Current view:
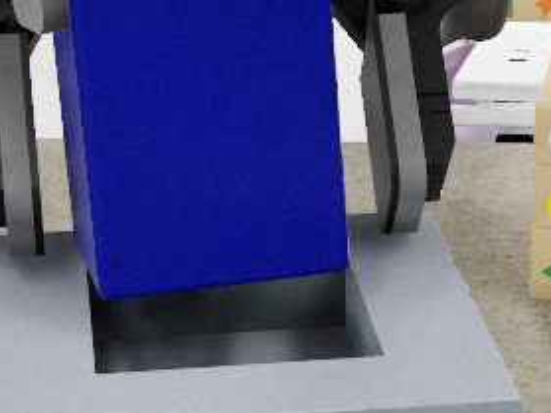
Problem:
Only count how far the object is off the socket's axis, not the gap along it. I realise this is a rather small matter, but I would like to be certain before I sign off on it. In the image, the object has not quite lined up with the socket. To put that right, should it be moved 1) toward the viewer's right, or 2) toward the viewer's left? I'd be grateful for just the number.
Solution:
1

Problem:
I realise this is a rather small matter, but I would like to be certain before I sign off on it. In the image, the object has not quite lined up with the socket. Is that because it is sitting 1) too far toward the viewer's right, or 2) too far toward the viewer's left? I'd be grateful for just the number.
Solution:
2

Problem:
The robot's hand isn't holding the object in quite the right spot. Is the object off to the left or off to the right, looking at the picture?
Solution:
It's off to the left.

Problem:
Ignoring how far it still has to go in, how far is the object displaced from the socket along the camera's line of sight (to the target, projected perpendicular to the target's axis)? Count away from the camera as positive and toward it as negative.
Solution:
+12.7 mm

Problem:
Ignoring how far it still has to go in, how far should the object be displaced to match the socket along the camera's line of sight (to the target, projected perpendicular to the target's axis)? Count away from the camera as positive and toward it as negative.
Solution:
-12.7 mm

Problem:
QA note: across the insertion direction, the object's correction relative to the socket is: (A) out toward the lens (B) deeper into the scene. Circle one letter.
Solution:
A

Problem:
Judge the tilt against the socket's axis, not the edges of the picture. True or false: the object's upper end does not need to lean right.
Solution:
false

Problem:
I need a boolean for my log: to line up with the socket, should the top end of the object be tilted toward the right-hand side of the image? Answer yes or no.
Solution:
yes

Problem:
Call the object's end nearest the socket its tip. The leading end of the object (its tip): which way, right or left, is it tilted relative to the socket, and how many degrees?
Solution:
Right, 3°

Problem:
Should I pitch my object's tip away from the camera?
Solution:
Yes.

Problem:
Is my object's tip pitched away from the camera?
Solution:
No.
